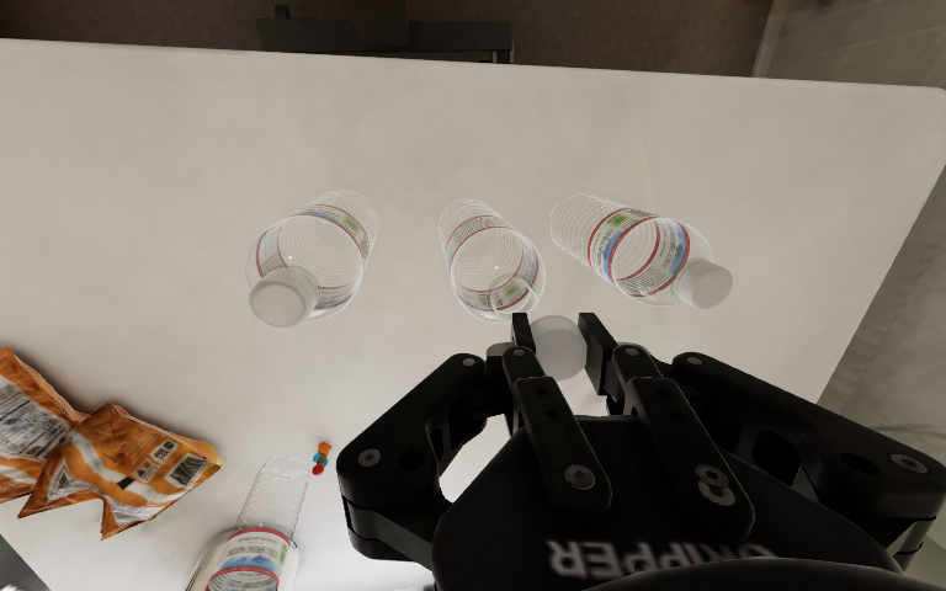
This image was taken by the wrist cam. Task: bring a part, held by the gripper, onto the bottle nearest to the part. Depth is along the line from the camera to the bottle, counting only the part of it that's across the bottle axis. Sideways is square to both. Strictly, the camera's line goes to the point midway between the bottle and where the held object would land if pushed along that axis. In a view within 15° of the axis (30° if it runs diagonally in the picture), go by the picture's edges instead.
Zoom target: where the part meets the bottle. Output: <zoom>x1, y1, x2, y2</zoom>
<zoom>440, 230, 600, 390</zoom>
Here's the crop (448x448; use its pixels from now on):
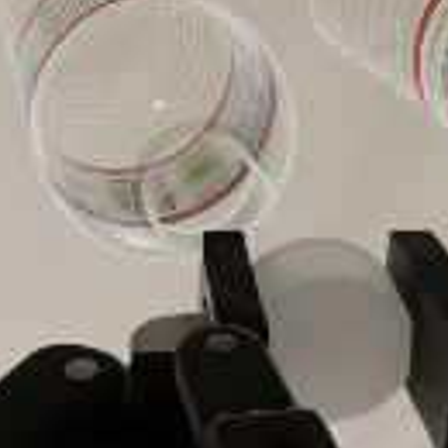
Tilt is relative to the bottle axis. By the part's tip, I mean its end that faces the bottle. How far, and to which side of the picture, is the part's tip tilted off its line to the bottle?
7° to the right
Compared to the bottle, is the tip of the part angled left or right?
Right.
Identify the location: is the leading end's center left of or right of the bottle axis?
Right
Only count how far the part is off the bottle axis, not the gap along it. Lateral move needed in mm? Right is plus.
-4.6 mm
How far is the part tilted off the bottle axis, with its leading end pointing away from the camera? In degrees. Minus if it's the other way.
11
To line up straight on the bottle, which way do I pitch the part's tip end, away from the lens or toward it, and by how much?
Toward the lens, 11°
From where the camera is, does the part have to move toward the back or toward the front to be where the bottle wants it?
front
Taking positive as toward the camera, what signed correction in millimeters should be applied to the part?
+8.7 mm
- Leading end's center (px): (313, 310)
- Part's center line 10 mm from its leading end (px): (324, 338)
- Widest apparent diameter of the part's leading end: 166 px
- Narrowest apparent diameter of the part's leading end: 143 px
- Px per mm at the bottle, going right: 4.8
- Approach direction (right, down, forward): [-0.16, -0.41, 0.90]
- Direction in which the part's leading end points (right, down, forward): [0.04, -0.33, 0.94]
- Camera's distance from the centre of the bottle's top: 20.2 cm
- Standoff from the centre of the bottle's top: 43.6 mm
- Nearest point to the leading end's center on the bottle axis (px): (267, 291)
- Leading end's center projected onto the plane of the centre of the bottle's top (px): (237, 203)
